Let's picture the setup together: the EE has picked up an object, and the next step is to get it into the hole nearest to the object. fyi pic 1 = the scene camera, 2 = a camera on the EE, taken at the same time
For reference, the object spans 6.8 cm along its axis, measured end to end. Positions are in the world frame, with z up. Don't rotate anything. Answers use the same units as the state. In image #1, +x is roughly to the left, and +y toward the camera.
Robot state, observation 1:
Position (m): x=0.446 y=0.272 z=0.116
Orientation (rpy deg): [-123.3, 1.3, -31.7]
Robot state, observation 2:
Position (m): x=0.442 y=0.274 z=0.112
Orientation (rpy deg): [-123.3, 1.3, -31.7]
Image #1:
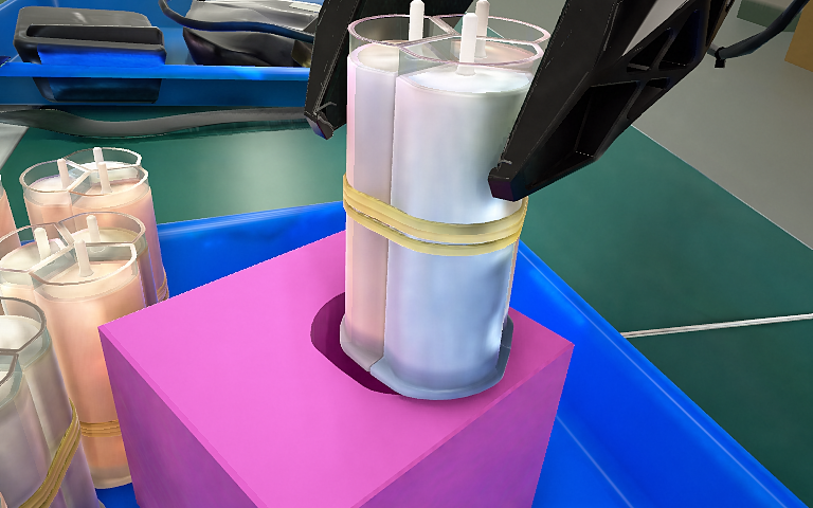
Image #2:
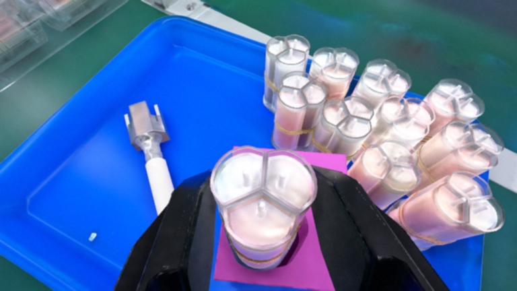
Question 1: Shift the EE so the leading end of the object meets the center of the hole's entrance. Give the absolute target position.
x=0.448 y=0.272 z=0.111
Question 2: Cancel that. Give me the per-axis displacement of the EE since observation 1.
x=-0.004 y=0.002 z=-0.004
